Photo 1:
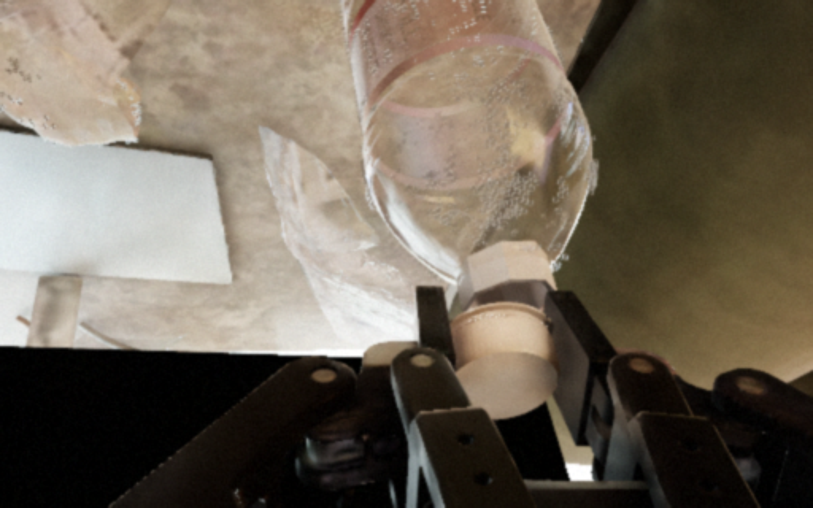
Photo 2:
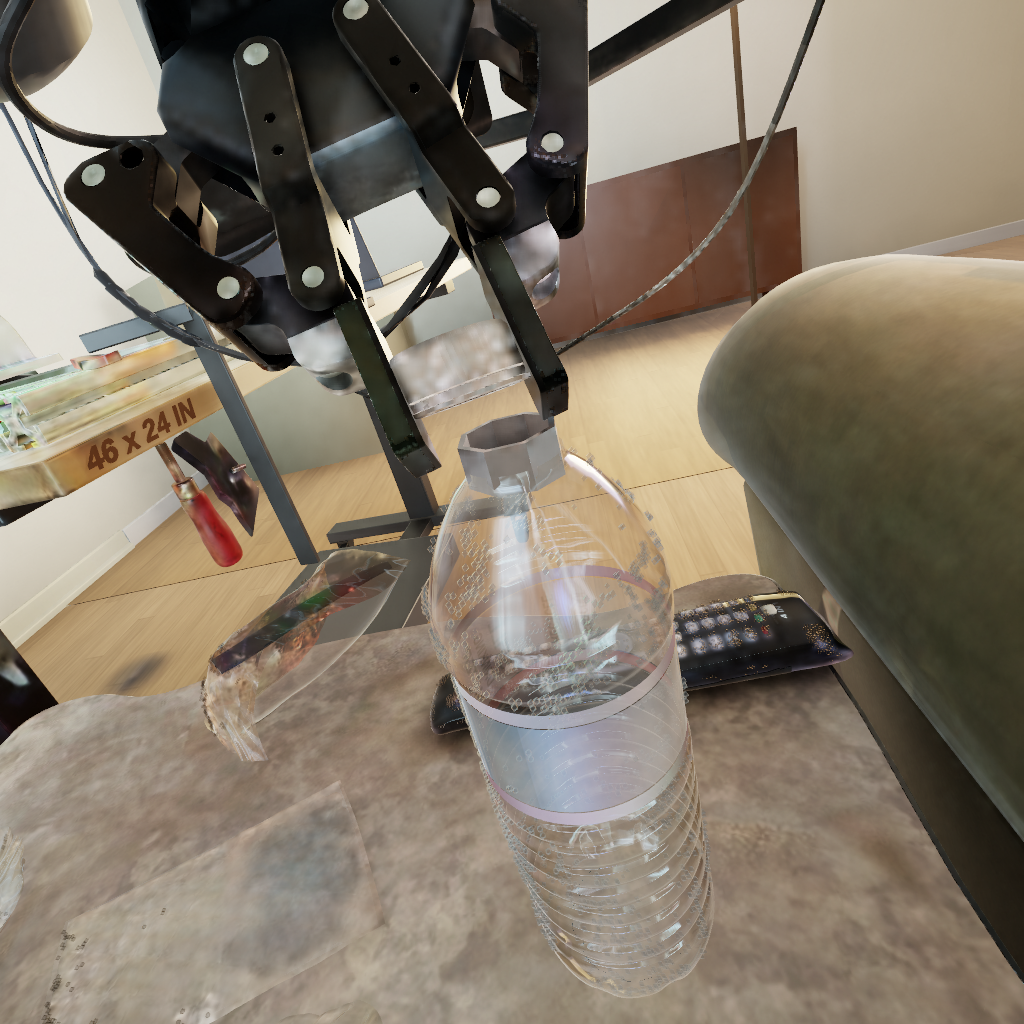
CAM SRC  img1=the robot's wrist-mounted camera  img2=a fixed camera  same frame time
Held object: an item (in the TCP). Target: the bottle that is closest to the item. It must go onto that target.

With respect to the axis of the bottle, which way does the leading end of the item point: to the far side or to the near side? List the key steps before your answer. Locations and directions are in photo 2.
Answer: If it were straight, the item would be seen about 76° from end-on
It's seen about 91° from end-on
Its rear end leans 91 - 76 = 15° to the far side, so its leading end points to the near side
=> Near side

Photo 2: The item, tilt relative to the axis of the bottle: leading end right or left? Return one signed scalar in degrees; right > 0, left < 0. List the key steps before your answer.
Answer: Leading end at [471, 399]
10 mm back along its center line: [455, 357]
If it were straight, that would be at [459, 356]
The difference has a component of 4.0 px left
At about 4.51 px/mm, that's 4.0 / 4.51 = 0.9 mm
Its rear end leans asin(0.9 / 10) = 5° that way, so its leading end points right
=> 5

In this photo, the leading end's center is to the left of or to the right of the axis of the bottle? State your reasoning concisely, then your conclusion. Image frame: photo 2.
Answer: Leading end at [471, 399], bottle at [505, 430]
Gap along the axis ≈ 9.9 mm
Pushed straight on, it lands at [483, 440]
Its miss has a component of 24.3 px left
Scale that way ≈ 4.26 px/mm
Offset = 24.3 / 4.26 = 5.7 mm
=> Left
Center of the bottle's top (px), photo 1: [509, 302]
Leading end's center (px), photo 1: [494, 342]
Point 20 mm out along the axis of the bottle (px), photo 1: [527, 375]
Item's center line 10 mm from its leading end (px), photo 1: [501, 374]
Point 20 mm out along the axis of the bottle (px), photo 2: [483, 347]
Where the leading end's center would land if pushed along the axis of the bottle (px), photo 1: [486, 308]
